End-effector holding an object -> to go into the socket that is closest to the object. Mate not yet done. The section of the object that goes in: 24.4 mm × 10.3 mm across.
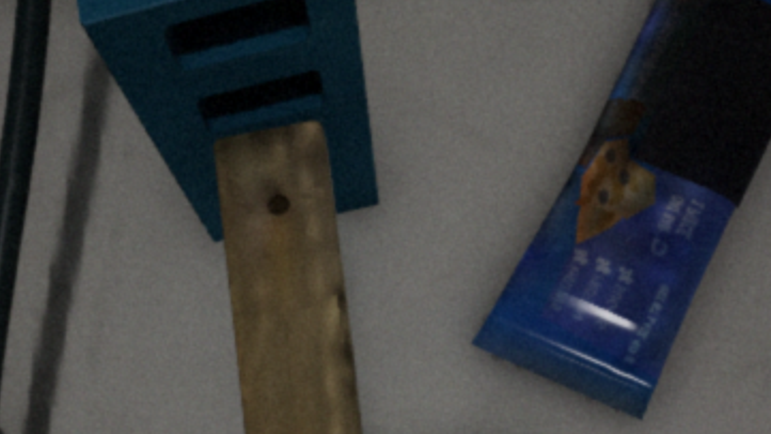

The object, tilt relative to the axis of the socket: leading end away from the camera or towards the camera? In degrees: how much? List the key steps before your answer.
If it were straight, the object would be seen about 60° from end-on
It's seen about 58° from end-on
Its rear end leans 60 - 58 = 2° towards the camera, so its leading end points away from the camera
=> 2 degrees away

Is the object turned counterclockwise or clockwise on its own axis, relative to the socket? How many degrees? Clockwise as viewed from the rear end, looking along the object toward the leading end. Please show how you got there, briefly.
Across its leading end, its midline runs from [217, 148] to [322, 127]
Matched to the socket, that would run from [217, 147] to [322, 128]
So it's rolled about 1° counterclockwise
=> 1 degree counterclockwise

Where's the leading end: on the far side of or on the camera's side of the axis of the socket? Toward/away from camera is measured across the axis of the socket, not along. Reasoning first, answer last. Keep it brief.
Leading end at [269, 137], socket at [261, 102]
Gap along the axis ≈ 12.8 mm
Pushed straight in, it lands at [260, 86]
Its miss has a component of 16.0 px towards the camera
Scale that way ≈ 2.56 px/mm
Offset = 16.0 / 2.56 = 6.2 mm
=> Camera's side

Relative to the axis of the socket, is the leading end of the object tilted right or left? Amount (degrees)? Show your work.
Leading end at [269, 137]
50 mm back along its center line: [294, 352]
If it were straight, that would be at [309, 351]
The difference has a component of 15.0 px left
At about 4.78 px/mm, that's 15.0 / 4.78 = 3.1 mm
Its rear end leans asin(3.1 / 50) = 4° that way, so its leading end points right
=> 4 degrees right

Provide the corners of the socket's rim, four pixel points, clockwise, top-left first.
[193, 100], [319, 68], [326, 105], [209, 134]
